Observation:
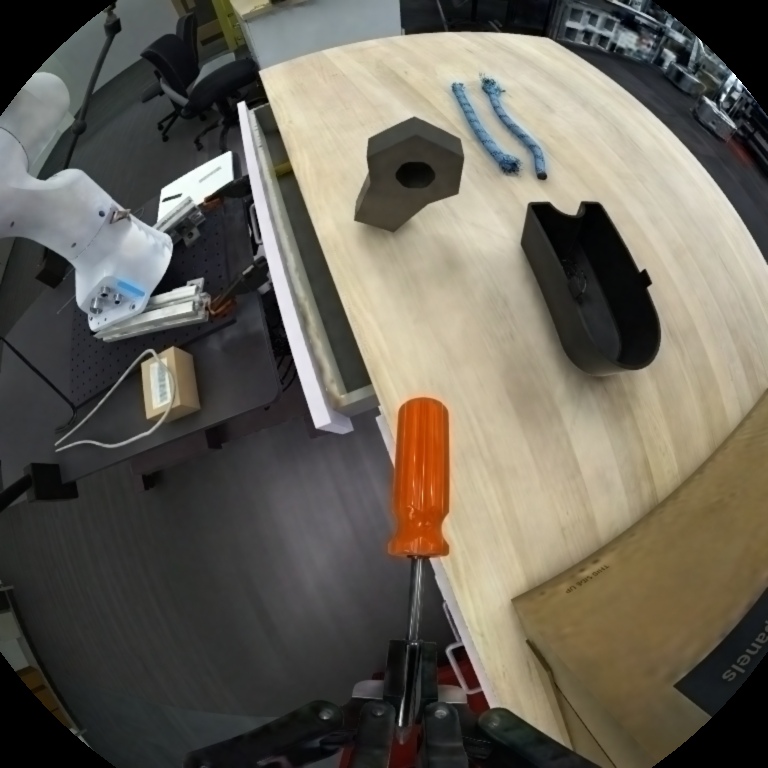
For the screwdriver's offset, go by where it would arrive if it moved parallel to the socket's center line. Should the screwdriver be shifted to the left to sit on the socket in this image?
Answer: Yes
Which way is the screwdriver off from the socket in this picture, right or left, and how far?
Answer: Right, 2.4 mm
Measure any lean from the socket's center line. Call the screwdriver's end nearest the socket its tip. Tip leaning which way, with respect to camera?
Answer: Away from the camera.
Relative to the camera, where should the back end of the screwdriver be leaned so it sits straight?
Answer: Away from the camera
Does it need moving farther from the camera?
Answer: Yes.
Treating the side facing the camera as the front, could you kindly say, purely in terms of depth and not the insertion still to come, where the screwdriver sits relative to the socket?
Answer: In front of it
